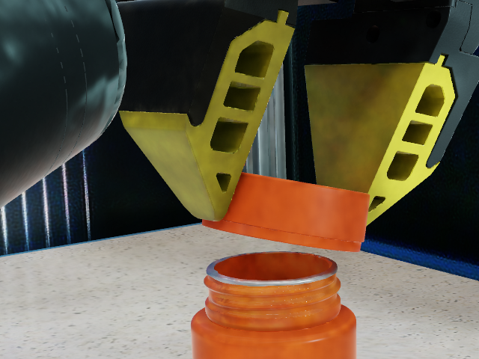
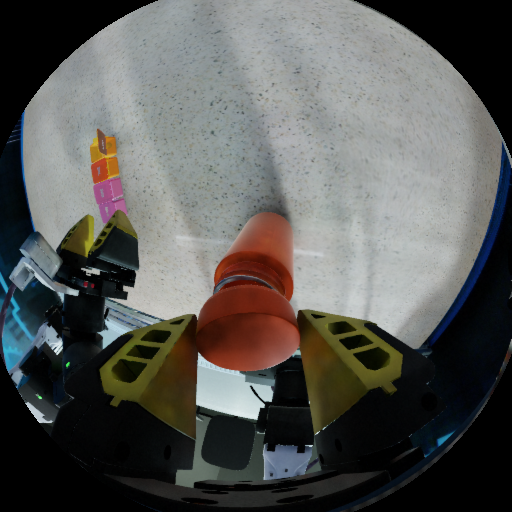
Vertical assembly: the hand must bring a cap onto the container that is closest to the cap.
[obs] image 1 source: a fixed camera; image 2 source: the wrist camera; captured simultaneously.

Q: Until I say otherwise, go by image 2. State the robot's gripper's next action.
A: Tilt the cap's tail end 14° left and 4° away from the camera, pivoting on its leading end. Move the cap 2.4 mm left and 1.8 mm toward the camera. Then slide it straight on.
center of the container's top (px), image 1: (271, 265)
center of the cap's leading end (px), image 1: (280, 238)
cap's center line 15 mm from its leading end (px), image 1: (288, 190)
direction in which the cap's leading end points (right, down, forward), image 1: [-0.17, 0.99, 0.00]
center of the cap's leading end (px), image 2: (246, 320)
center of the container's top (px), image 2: (246, 306)
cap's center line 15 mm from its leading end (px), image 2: (248, 343)
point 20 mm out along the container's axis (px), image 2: (238, 333)
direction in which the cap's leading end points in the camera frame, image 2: [-0.08, -0.48, 0.88]
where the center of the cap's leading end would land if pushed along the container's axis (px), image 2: (250, 309)
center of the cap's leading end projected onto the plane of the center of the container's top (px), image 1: (281, 265)
